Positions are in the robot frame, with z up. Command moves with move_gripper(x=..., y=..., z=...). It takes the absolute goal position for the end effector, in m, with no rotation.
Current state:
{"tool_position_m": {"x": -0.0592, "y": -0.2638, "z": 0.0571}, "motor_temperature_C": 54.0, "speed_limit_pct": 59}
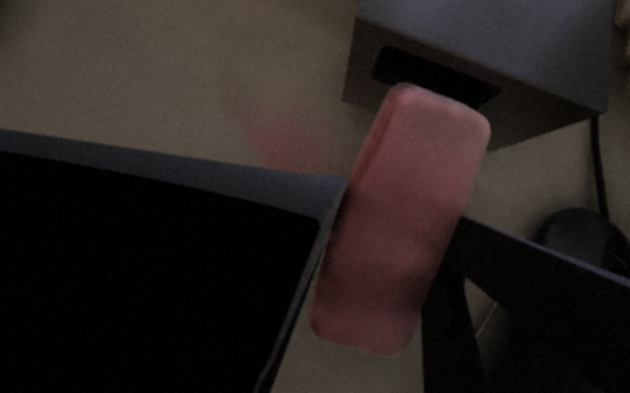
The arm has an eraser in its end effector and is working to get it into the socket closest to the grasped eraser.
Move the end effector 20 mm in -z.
move_gripper(x=-0.0592, y=-0.2638, z=0.0371)
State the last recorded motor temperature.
54.0 C
